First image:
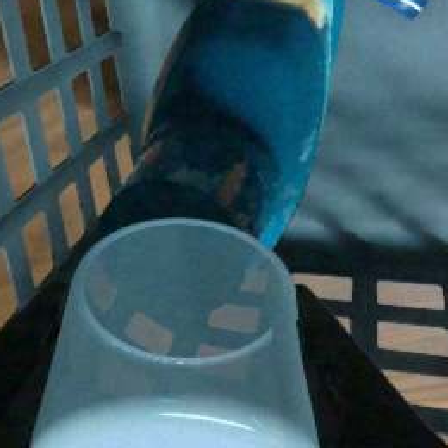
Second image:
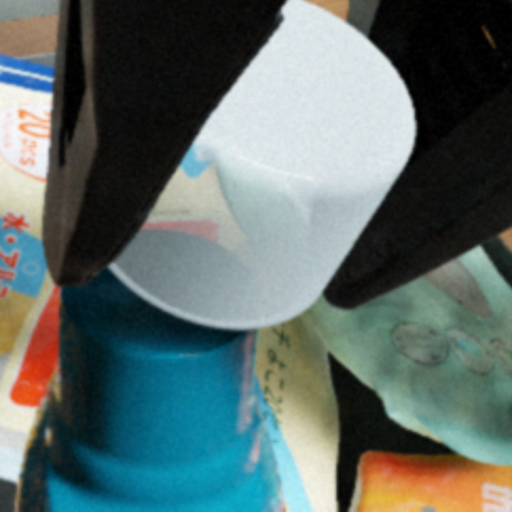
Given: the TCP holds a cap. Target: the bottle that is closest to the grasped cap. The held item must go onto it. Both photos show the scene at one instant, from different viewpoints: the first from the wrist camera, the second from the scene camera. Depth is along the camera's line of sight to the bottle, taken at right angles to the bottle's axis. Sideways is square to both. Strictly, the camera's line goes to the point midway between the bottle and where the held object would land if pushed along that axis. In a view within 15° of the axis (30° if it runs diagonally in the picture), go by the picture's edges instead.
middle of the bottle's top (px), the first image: (168, 254)
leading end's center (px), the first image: (183, 297)
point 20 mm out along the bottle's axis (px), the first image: (124, 338)
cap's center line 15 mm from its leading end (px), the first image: (178, 392)
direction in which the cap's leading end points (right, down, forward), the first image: [0.06, -0.54, 0.84]
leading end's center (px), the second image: (204, 226)
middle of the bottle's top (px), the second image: (160, 284)
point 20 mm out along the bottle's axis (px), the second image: (166, 158)
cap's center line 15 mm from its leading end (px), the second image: (245, 146)
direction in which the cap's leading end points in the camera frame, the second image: [-0.23, 0.68, 0.69]
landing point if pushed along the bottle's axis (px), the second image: (200, 282)
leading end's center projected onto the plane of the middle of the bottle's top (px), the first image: (198, 261)
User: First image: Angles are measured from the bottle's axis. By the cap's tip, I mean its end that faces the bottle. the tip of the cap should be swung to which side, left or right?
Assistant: right
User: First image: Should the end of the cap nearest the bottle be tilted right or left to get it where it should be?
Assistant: right
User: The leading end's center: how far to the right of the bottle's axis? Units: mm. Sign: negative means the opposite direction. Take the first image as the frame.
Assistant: 5.0
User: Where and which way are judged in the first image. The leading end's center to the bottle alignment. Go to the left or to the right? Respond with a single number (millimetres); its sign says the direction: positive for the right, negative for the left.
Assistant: -5.0
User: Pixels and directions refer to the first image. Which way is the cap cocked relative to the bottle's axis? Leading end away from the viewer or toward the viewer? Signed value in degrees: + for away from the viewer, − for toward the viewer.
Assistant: -7
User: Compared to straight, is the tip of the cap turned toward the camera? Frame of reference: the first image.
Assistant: Yes
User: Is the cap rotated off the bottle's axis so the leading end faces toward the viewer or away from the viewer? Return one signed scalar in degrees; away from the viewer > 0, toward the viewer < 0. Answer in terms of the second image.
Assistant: 9
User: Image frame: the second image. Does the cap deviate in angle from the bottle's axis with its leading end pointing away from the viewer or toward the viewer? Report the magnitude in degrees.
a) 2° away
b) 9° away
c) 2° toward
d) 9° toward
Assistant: b
